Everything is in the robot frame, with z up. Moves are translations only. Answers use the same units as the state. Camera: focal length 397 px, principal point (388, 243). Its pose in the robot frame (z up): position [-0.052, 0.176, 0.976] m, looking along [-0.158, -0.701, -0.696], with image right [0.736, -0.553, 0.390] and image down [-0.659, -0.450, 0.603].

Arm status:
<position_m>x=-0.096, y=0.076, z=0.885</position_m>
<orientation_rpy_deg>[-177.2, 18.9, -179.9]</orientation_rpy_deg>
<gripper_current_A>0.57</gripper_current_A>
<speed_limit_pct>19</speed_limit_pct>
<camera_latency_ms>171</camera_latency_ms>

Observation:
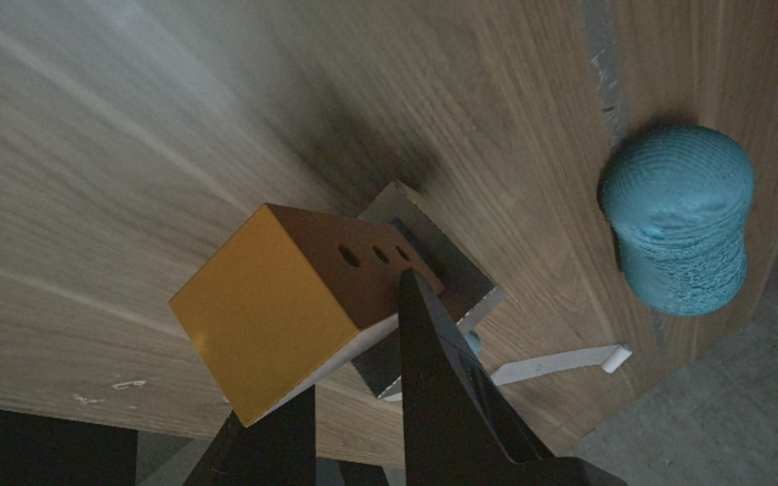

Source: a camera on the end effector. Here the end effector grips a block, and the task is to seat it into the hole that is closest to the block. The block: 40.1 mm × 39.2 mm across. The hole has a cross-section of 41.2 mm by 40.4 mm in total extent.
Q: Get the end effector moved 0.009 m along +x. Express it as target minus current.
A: x=0.009, y=0.000, z=0.000
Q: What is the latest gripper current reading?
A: 0.57 A
